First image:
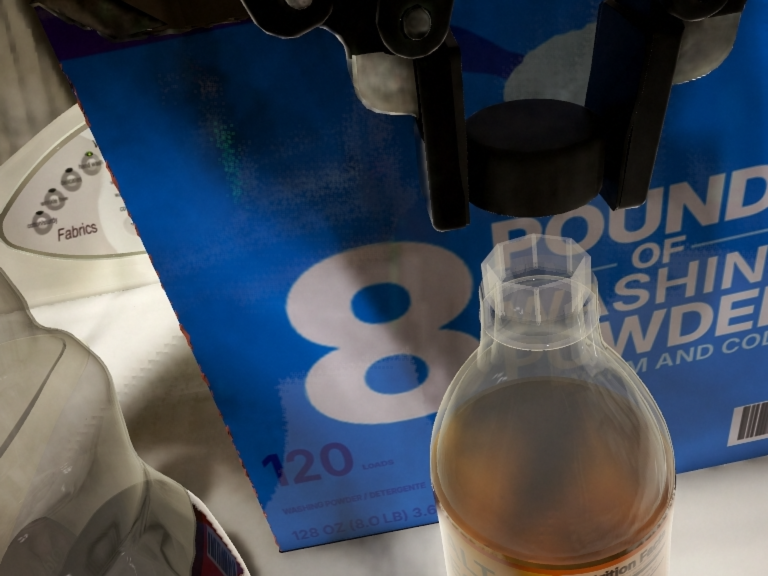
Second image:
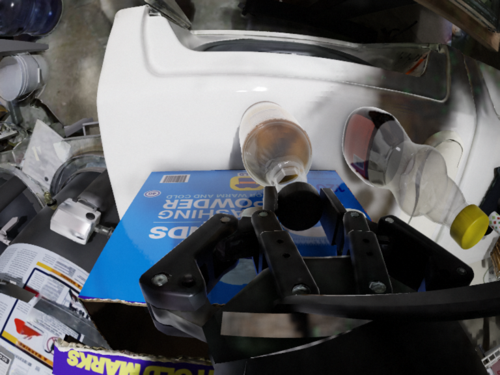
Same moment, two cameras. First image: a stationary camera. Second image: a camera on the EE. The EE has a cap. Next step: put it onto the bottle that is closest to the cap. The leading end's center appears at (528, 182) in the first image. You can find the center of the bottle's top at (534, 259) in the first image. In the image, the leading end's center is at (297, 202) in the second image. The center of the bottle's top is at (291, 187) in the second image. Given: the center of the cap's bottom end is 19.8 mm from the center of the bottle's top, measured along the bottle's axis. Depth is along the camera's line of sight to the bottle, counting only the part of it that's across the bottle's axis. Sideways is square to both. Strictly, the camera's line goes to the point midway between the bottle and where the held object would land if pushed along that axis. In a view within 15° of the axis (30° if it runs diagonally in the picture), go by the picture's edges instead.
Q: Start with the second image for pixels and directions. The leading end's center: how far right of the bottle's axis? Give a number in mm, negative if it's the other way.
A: 0
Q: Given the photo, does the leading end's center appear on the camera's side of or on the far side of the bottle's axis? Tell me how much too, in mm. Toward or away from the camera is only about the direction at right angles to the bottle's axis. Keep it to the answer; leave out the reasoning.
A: 0 mm
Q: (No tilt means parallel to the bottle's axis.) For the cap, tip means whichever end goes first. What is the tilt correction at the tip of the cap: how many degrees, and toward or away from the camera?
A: 5° toward the camera
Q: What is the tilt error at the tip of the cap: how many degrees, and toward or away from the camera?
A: 5° away from the camera
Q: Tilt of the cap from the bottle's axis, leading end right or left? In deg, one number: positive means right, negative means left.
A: 2
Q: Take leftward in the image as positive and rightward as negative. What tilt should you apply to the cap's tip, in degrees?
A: 2°
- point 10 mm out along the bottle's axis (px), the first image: (532, 222)
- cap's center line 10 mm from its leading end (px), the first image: (530, 138)
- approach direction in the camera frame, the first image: [0.18, 0.81, 0.55]
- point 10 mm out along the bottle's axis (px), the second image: (294, 194)
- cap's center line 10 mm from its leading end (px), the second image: (300, 209)
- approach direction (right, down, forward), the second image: [-0.05, -0.47, 0.88]
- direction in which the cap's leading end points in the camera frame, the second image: [0.01, -0.42, 0.91]
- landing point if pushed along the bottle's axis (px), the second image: (291, 188)
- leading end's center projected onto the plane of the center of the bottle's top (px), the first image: (533, 259)
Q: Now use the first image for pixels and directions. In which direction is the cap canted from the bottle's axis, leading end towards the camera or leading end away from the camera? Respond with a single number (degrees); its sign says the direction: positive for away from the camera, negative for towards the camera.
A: 2
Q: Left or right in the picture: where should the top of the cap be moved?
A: Left
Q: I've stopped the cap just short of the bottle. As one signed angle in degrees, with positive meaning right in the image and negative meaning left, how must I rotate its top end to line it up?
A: -4°
